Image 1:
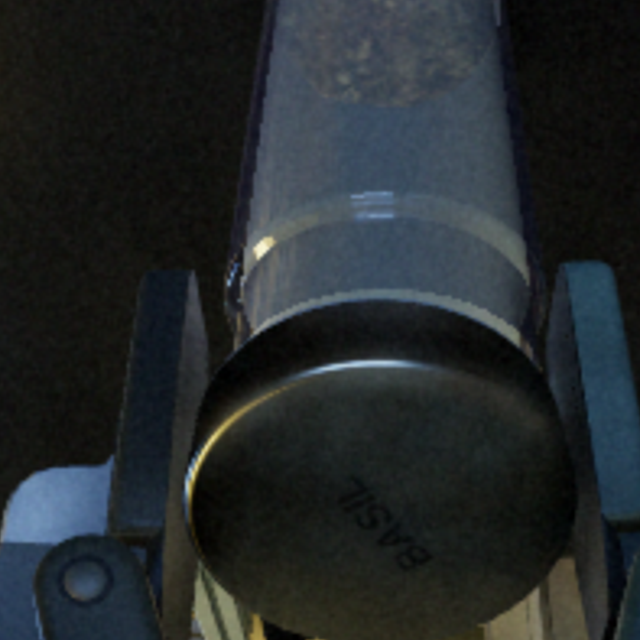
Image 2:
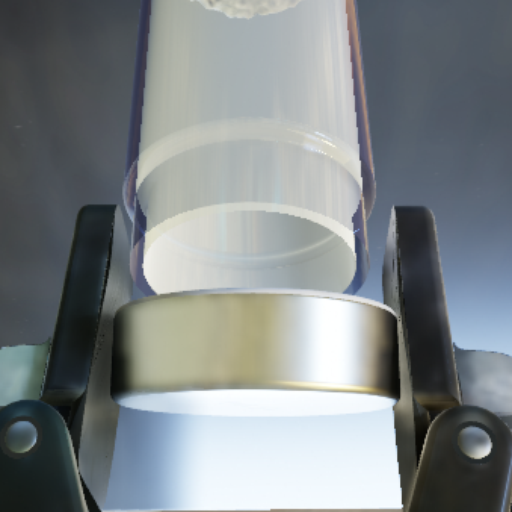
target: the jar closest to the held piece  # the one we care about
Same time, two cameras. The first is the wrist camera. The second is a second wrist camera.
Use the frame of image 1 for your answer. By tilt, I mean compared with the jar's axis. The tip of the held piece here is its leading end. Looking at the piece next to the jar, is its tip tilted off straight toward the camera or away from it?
Its tip is tilted off away from the camera.
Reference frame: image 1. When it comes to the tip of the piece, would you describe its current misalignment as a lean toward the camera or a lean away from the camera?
Away
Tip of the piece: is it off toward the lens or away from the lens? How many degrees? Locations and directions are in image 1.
Away from the lens, 17.4°
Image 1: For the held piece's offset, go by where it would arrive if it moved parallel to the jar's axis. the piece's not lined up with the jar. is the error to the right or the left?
to the left
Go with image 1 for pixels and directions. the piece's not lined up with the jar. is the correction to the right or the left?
to the right
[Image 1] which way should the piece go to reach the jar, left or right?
right
